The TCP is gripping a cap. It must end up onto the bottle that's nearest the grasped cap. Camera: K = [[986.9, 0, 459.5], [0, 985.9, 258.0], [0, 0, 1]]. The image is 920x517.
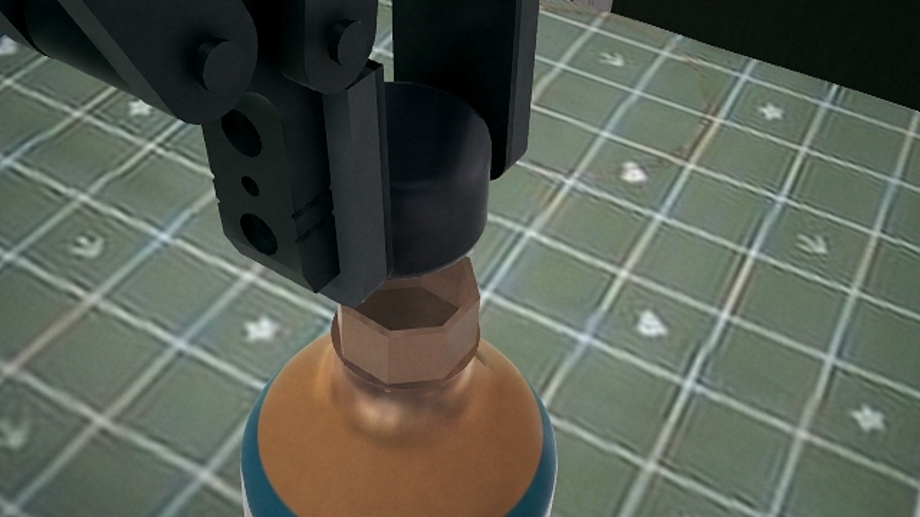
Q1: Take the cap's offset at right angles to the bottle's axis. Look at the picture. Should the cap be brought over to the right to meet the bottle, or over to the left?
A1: right

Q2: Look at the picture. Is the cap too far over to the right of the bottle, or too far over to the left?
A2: left

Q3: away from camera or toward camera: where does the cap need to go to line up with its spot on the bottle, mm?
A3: toward camera, 1.5 mm

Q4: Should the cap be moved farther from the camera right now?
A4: No

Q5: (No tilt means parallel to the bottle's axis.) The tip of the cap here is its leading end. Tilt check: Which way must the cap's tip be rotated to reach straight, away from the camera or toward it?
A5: The tip must be rotated 3° away from the camera.

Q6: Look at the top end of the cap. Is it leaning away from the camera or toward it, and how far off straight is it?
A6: Away from the camera, 3 degrees

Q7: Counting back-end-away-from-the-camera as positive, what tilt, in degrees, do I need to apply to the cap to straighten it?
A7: -3 degrees

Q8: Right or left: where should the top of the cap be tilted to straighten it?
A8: right

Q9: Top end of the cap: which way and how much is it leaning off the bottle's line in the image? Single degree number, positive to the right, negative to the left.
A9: -3°

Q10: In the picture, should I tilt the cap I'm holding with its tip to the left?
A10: Yes
